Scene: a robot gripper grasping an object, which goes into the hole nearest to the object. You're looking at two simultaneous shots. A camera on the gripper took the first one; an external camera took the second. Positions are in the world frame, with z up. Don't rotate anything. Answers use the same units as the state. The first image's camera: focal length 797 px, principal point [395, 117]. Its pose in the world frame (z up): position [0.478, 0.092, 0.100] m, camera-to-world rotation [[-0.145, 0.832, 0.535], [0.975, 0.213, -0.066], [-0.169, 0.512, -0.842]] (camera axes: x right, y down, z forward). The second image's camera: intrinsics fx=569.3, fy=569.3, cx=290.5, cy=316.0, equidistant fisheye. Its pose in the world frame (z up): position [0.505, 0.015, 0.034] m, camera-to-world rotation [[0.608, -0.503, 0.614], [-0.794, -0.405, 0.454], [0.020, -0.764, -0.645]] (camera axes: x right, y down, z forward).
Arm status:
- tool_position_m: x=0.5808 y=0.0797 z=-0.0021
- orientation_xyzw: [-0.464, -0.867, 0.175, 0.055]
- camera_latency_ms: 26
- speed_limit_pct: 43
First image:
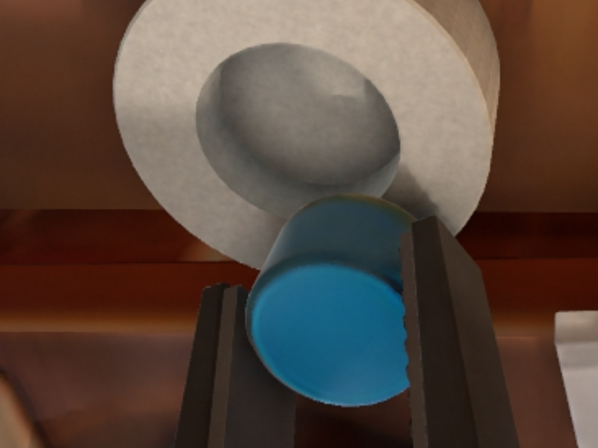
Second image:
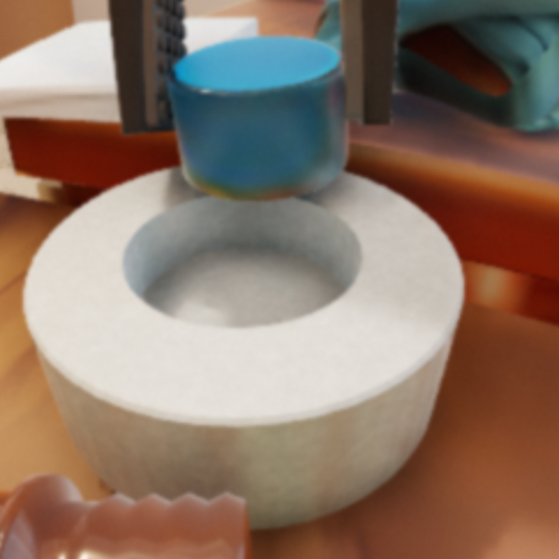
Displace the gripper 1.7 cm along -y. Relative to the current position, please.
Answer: x=0.0000 y=-0.0170 z=0.0000
